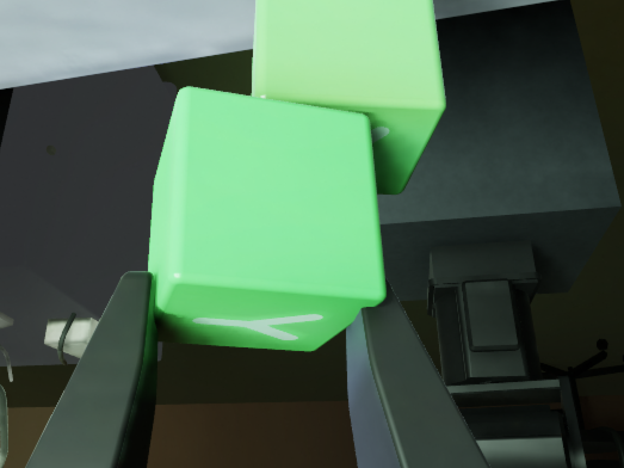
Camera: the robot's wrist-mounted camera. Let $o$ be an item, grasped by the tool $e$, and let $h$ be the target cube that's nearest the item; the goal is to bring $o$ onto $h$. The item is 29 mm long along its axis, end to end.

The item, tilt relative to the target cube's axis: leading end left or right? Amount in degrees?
1° left

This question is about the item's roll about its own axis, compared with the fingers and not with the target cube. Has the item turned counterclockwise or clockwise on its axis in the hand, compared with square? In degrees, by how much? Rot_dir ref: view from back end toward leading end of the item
13° clockwise

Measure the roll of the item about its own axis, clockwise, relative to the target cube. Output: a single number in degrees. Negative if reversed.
13

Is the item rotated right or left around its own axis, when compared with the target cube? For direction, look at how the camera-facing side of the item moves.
Right

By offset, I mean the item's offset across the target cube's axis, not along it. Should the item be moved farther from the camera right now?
Yes

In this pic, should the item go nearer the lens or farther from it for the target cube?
Farther
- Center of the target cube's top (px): [337, 154]
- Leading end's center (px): [253, 149]
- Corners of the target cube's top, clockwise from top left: [254, 98], [451, 106], [403, 197], [248, 192]
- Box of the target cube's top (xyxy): [248, 98, 451, 197]
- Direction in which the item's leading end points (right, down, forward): [-0.01, -0.90, 0.43]
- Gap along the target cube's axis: 1.4 mm
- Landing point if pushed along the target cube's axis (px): [253, 142]
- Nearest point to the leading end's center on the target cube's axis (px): [338, 161]
